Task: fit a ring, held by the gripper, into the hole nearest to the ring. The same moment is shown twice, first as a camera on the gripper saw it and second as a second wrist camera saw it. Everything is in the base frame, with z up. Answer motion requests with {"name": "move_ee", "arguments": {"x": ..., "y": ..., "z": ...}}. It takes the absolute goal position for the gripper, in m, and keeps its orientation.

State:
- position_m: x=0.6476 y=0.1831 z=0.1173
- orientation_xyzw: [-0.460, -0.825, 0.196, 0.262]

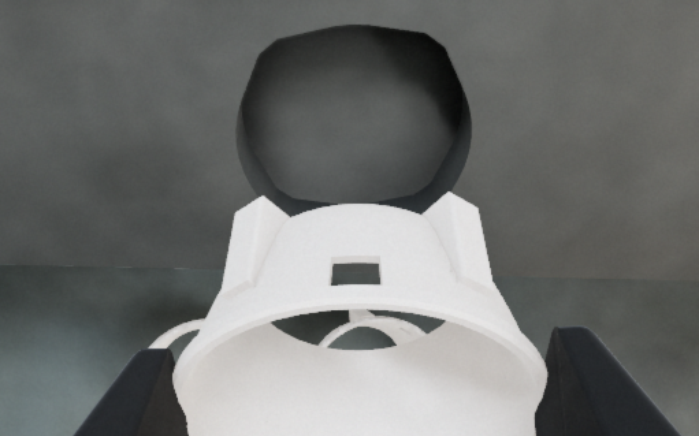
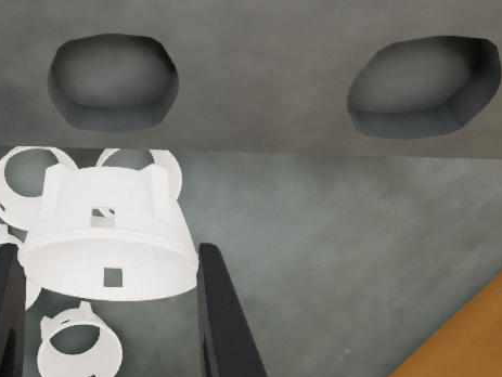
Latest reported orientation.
[-0.460, -0.825, 0.196, 0.262]
